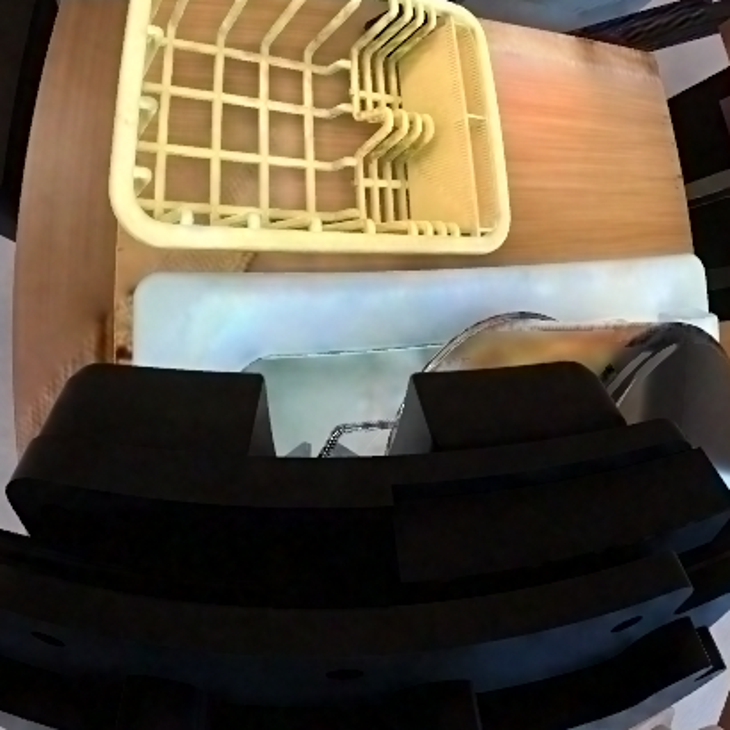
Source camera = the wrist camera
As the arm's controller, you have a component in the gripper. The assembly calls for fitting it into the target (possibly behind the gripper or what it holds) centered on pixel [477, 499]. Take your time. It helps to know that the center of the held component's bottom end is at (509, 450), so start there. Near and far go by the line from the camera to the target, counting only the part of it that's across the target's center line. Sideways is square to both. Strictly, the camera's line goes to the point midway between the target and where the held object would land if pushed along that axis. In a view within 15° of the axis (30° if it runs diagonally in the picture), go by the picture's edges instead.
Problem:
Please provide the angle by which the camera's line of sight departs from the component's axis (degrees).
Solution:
44°

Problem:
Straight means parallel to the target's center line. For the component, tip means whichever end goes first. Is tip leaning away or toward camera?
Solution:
toward

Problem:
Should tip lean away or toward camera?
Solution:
away

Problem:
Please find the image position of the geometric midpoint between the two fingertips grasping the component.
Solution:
(318, 453)

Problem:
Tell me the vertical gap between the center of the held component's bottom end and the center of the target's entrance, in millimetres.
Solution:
17 mm

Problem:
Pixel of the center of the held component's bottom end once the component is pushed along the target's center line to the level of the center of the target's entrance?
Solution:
(483, 441)

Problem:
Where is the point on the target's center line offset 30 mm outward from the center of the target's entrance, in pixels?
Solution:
(524, 522)

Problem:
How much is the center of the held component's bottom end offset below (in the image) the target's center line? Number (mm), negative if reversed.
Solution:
-20

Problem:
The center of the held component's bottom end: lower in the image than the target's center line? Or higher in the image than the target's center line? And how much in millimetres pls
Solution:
Higher, 20 mm
